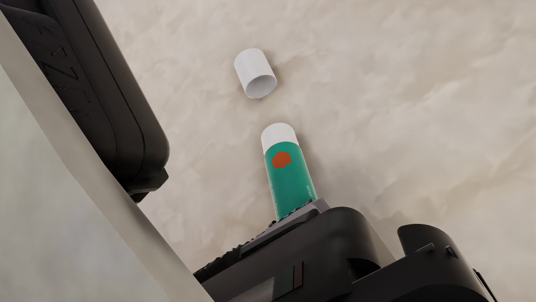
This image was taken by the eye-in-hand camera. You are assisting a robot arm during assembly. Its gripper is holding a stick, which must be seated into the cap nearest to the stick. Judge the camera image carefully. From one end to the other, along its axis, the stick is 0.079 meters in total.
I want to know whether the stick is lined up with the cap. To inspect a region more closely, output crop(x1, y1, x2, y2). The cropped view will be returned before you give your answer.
crop(190, 30, 420, 260)
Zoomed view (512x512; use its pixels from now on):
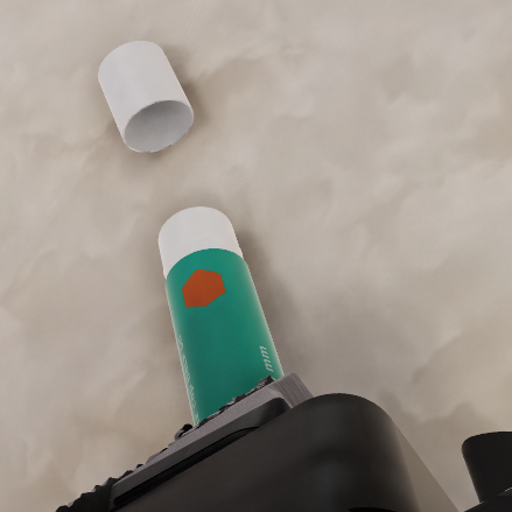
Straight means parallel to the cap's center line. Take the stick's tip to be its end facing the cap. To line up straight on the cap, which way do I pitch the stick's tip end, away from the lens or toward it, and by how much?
Toward the lens, 20°
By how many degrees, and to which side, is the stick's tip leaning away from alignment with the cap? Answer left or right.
6 degrees, right
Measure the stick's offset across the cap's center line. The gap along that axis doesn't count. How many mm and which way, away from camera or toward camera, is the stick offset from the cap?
0.7 mm toward the camera.
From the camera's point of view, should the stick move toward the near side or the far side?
Toward the far side.
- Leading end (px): (195, 236)
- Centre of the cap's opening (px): (158, 126)
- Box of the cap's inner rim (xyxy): [124, 100, 192, 150]
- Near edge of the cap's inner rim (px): (149, 105)
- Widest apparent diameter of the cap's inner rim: 72 px
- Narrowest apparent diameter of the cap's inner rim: 44 px
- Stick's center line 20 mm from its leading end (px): (211, 293)
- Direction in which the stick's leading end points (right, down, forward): [-0.15, -0.66, 0.74]
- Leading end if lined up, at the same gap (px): (207, 232)
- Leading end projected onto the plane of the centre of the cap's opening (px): (147, 129)
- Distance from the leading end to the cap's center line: 2.9 mm
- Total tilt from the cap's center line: 21 degrees
